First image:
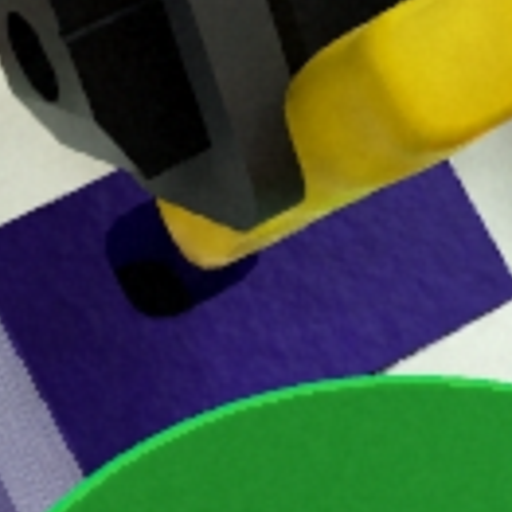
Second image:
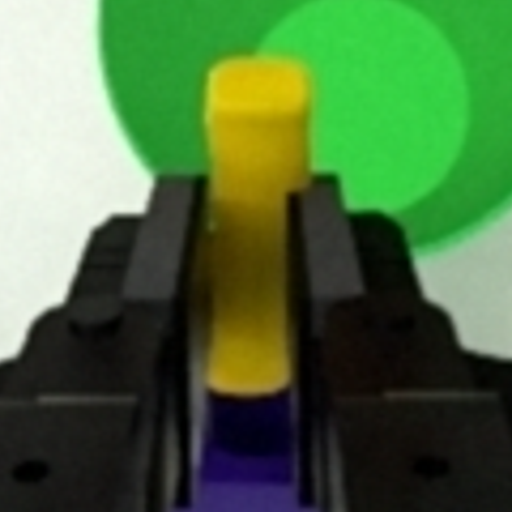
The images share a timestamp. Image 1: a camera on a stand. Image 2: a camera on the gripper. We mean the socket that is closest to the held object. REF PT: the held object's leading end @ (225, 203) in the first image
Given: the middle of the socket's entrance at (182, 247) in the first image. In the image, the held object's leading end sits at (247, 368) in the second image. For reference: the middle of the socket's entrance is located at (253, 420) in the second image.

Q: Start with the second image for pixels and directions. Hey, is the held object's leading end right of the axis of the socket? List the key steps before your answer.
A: Leading end at (247, 368), socket at (253, 420)
Gap along the axis ≈ 13.3 mm
Pushed straight in, it lands at (242, 419)
Its miss has a component of 10.5 px left
Scale that way ≈ 6.97 px/mm
Offset = 10.5 / 6.97 = 1.5 mm
Final answer: no

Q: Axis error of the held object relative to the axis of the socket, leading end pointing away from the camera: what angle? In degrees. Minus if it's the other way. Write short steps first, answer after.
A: If it were straight, the held object would be seen about 31° from end-on
It's seen about 37° from end-on
Its tail end leans 37 - 31 = 6° away from the camera, so its leading end points towards the camera
Final answer: -6

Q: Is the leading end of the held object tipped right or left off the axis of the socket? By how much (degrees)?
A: 2 deg right
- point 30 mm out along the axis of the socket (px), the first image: (252, 154)
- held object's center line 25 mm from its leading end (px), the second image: (252, 241)
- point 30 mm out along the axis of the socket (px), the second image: (265, 298)
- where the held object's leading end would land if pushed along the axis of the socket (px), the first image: (196, 241)

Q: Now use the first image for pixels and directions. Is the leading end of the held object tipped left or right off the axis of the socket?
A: left

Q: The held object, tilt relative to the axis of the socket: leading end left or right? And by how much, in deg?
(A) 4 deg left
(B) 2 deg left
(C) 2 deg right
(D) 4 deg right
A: A
